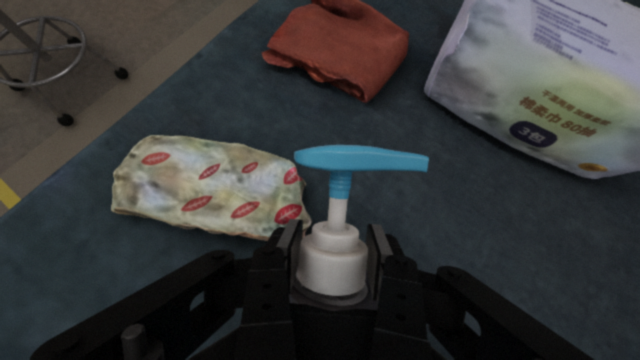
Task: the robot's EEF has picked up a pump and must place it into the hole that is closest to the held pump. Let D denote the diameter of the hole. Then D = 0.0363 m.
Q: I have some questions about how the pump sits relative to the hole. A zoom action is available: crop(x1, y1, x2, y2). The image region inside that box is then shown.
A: crop(160, 50, 470, 360)
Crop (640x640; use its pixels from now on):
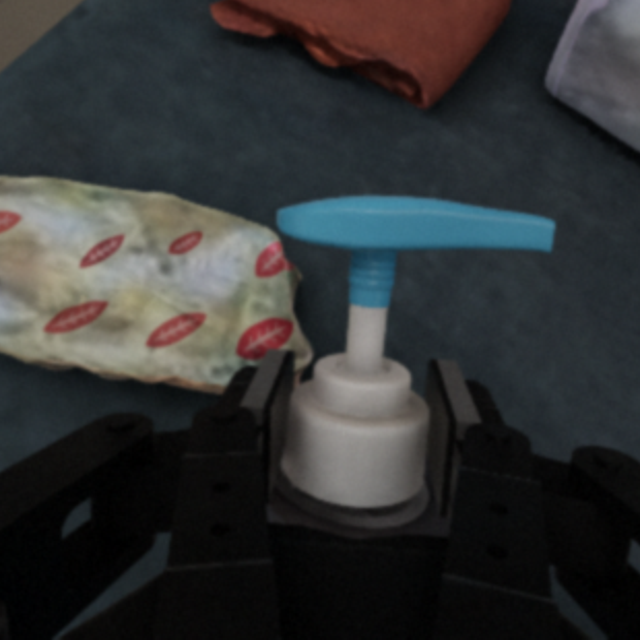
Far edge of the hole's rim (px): (355, 442)
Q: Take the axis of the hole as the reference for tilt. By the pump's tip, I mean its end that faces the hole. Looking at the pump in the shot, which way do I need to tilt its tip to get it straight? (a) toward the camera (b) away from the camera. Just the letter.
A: b
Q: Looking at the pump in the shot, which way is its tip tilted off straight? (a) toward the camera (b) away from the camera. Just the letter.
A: a
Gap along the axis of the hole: 5.3 mm
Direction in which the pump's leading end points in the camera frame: [-0.08, 0.98, 0.15]
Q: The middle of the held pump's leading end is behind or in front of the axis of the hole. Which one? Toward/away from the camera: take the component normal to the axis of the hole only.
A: In front
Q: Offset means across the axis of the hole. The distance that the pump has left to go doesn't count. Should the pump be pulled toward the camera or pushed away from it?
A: pushed
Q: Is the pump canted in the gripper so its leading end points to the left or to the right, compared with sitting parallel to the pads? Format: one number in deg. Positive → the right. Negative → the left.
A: -2
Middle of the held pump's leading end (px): (353, 468)
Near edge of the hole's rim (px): (338, 512)
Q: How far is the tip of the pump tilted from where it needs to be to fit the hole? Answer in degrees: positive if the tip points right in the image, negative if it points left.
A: +7°
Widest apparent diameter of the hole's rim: 138 px
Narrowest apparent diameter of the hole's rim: 72 px
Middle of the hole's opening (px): (347, 473)
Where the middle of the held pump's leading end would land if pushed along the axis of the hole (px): (348, 486)
